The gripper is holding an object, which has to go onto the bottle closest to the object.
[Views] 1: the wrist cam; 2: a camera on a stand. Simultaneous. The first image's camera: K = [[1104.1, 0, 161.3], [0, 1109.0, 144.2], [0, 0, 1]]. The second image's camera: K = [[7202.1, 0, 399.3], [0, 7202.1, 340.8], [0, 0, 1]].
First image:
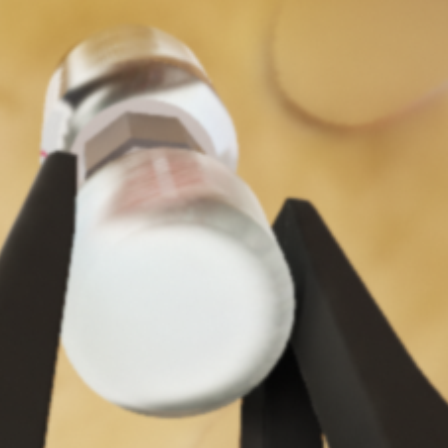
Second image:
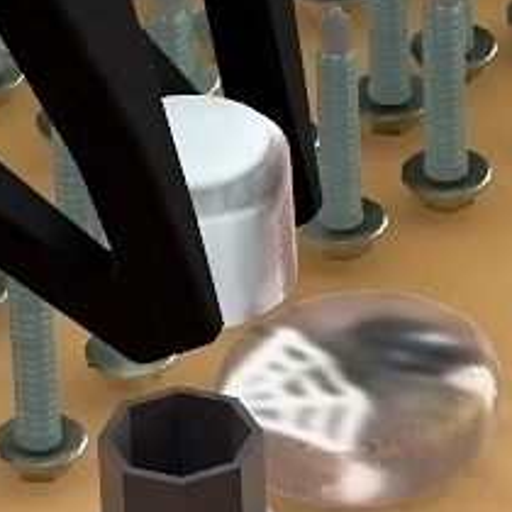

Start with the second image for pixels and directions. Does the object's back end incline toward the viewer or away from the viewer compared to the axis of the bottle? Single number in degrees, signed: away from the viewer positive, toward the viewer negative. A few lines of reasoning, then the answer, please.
If it were straight, the object would be seen about 55° from end-on
It's seen about 55° from end-on
Its back end leans 55 - 55 = 0°
=> 0
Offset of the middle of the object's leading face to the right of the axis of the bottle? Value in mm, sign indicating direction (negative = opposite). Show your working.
Leading end at [193, 273], bottle at [180, 434]
Gap along the axis ≈ 26.2 mm
Pushed straight on, it lands at [201, 435]
Its miss has a component of 20.9 px to the right
Scale that way ≈ 7.6 px/mm
Offset = 20.9 / 7.6 = 2.8 mm
=> 2.8
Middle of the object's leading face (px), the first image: [162, 251]
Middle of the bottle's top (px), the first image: [150, 206]
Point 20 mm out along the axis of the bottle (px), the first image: [160, 254]
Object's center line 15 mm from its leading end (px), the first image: [174, 298]
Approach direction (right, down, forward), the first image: [-0.08, -0.26, 0.96]
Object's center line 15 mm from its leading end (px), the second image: [189, 177]
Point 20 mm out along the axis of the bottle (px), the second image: [174, 310]
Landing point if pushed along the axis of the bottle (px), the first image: [148, 188]
